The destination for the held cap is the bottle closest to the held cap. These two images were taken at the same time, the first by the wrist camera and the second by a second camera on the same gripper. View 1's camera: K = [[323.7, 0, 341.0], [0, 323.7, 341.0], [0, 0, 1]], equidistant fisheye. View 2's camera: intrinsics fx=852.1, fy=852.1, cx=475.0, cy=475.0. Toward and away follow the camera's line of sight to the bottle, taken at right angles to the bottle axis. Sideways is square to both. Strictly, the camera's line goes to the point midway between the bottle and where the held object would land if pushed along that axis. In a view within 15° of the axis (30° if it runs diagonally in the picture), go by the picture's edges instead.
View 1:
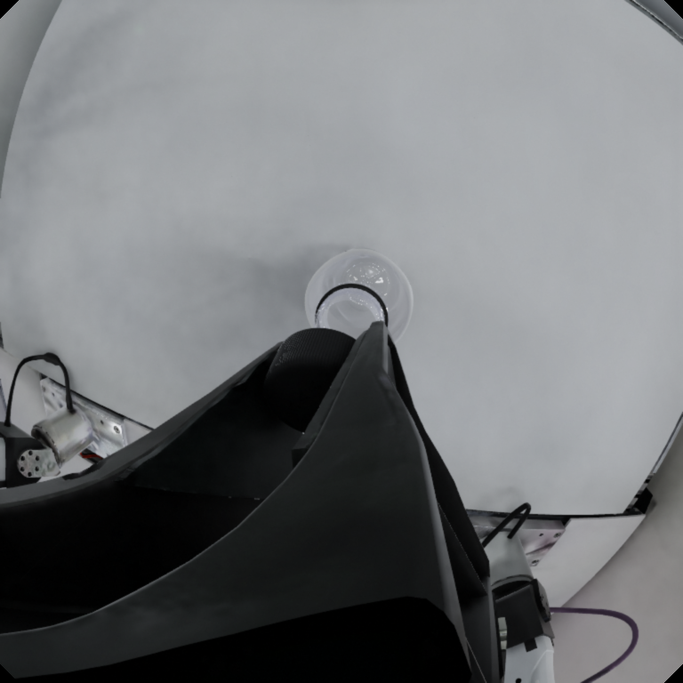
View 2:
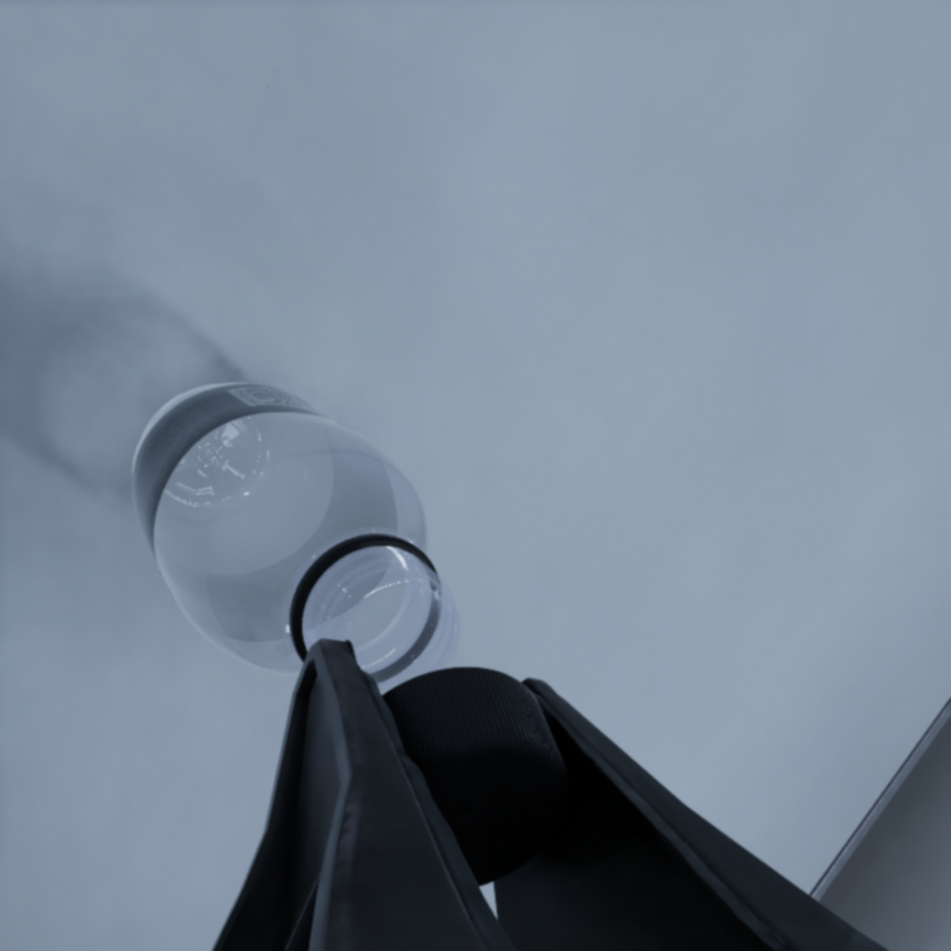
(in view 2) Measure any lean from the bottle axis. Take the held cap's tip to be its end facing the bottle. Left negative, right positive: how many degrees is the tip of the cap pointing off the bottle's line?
19°

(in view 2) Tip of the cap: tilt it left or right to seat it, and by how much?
Left by 19°

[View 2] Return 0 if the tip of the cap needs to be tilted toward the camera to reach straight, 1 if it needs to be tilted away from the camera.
1

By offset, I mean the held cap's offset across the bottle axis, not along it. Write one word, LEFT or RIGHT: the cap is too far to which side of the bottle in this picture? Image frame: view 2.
LEFT

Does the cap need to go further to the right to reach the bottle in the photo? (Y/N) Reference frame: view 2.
Y
